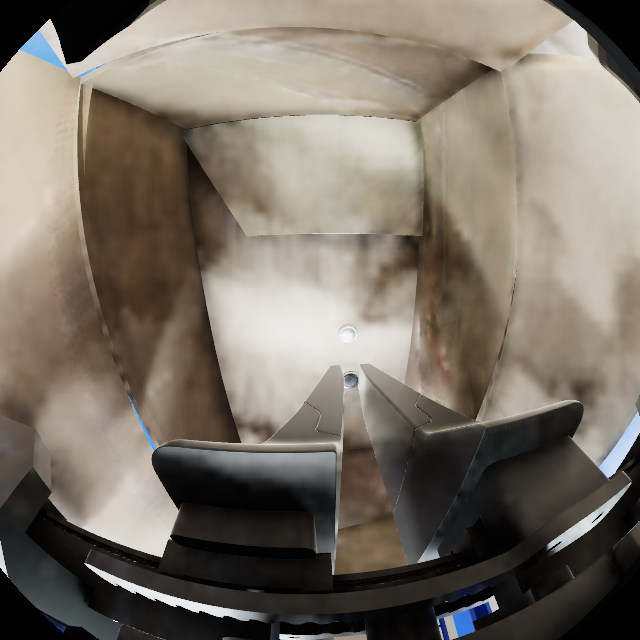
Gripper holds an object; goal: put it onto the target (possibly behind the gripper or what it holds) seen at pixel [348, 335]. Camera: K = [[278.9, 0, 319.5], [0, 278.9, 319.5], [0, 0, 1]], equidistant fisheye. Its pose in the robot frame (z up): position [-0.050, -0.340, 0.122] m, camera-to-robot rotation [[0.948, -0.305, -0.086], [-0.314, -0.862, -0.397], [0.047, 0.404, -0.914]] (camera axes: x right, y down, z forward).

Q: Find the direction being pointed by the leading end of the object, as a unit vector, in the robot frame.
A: [-0.01, -0.08, -1.00]
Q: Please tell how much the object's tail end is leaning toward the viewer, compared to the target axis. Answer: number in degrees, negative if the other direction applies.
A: +5
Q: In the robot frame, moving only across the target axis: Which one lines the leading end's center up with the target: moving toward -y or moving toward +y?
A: +y
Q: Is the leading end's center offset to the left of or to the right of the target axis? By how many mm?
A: left, 4.1 mm
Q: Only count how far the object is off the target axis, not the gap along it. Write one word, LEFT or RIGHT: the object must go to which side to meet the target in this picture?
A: RIGHT
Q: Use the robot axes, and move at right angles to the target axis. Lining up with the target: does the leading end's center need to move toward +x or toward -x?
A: +x
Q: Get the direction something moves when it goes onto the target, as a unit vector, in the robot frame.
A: [0.00, 0.00, -1.00]
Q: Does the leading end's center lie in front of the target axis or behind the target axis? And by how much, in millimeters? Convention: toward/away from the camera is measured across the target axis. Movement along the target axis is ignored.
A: behind, 4.7 mm
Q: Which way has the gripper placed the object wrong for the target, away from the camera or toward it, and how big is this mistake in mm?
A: Away from the camera, 4.7 mm.
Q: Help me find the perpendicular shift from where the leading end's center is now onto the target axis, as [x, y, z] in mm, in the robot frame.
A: [4.3, 4.5, 0.0]
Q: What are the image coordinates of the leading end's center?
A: [349, 375]
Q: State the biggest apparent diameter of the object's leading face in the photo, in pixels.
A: 22 px
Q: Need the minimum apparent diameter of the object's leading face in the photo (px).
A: 19 px
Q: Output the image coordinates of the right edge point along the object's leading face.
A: [359, 372]
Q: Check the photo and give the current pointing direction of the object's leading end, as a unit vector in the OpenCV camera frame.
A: [-0.03, -0.33, 0.94]
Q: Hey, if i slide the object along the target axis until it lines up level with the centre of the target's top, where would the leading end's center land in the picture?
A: [342, 345]
